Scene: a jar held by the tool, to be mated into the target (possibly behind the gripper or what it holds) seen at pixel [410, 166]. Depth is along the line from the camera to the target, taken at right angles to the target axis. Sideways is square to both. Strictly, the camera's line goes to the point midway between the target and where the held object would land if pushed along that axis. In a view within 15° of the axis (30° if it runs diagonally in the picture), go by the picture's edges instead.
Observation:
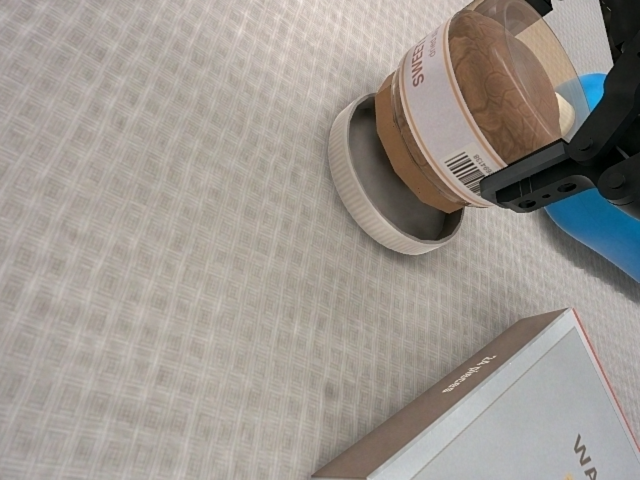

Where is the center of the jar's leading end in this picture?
(428, 142)

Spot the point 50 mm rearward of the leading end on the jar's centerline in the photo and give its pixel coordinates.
(519, 89)

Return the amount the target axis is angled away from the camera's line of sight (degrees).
56°

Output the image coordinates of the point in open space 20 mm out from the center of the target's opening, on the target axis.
(442, 146)

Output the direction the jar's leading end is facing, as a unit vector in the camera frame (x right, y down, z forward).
[-0.62, 0.31, 0.72]

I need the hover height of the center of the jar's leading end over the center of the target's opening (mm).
4.5 mm

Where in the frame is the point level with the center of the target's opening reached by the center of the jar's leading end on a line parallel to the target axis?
(421, 146)

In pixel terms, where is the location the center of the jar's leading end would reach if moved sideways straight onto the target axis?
(417, 161)

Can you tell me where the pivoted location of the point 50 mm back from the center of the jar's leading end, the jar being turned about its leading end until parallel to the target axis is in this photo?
(516, 86)

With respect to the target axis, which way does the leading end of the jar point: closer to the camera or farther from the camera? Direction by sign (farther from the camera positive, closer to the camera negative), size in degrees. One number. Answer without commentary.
-2

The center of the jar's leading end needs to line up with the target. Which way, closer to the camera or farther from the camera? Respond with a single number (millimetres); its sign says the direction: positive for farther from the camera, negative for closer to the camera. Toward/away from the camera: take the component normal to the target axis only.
-17.2

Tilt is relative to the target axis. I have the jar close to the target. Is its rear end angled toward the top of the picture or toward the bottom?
Bottom

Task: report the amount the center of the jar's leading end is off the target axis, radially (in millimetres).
18.0 mm
